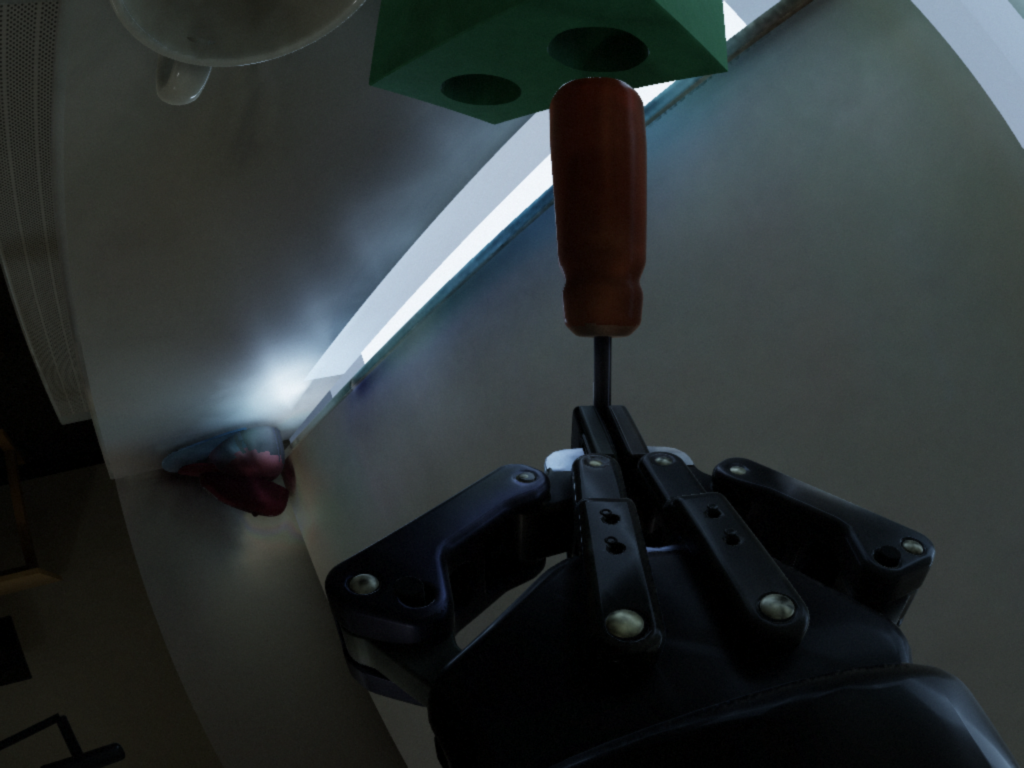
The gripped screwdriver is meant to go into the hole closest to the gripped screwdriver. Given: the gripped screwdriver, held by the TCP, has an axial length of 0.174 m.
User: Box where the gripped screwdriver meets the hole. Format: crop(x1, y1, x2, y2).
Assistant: crop(380, 0, 890, 510)
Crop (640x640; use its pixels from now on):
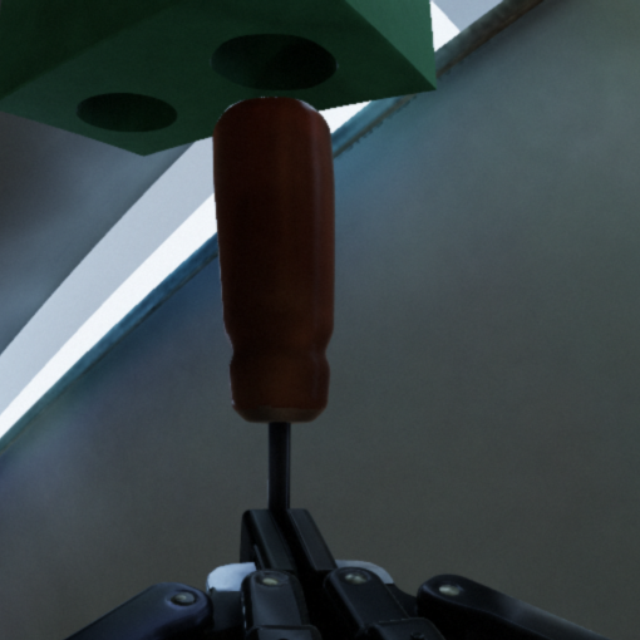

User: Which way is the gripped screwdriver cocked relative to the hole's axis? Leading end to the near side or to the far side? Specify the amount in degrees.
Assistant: Far side, 5 degrees

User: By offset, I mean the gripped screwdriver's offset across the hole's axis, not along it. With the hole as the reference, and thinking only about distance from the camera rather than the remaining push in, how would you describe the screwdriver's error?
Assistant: Closer to the camera than the target

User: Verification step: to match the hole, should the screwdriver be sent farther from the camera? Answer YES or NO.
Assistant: YES

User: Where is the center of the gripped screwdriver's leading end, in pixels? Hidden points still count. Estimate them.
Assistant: x=270, y=120

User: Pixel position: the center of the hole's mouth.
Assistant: x=273, y=64

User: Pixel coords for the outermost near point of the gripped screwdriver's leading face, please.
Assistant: x=270, y=93

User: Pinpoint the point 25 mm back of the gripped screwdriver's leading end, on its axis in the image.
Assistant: x=274, y=198

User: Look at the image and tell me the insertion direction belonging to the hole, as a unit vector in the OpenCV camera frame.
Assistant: [0.06, -0.99, -0.15]

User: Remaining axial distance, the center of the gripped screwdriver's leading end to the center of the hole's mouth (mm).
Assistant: 21.9 mm

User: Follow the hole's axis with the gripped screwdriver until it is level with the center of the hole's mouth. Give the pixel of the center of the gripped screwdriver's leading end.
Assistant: x=272, y=55

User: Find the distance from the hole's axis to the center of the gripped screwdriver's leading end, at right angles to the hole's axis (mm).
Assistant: 5.4 mm
